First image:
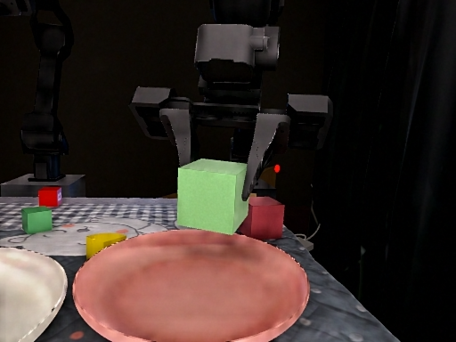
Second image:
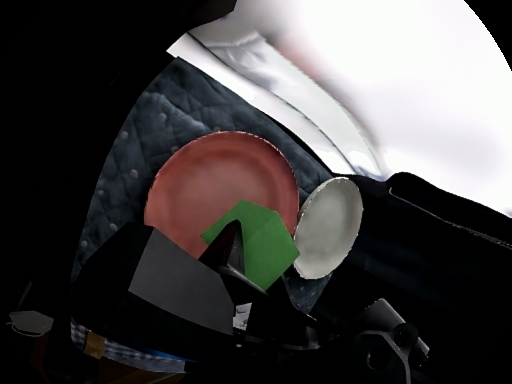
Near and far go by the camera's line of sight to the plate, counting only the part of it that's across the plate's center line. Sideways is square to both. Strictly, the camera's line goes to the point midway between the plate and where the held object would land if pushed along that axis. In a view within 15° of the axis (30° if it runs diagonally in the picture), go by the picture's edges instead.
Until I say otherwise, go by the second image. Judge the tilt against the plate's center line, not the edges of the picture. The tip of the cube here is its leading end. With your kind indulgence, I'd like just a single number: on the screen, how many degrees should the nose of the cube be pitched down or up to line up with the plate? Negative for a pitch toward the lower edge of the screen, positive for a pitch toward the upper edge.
+4°

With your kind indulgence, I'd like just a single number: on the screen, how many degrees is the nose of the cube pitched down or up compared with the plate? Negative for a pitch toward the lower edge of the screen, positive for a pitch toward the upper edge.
-4°

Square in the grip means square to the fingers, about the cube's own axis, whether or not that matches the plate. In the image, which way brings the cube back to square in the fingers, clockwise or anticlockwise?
anticlockwise

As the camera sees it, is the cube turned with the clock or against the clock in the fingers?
with

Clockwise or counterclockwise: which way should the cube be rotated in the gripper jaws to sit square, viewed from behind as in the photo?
Counterclockwise

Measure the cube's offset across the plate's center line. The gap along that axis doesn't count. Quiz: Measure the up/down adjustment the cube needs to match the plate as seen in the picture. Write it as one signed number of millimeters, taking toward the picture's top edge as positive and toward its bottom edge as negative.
+10.3 mm

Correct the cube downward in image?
No

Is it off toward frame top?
No

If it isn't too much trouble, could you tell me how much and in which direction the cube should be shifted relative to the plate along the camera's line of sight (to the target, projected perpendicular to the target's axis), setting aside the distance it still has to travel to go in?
12.7 mm away from the camera
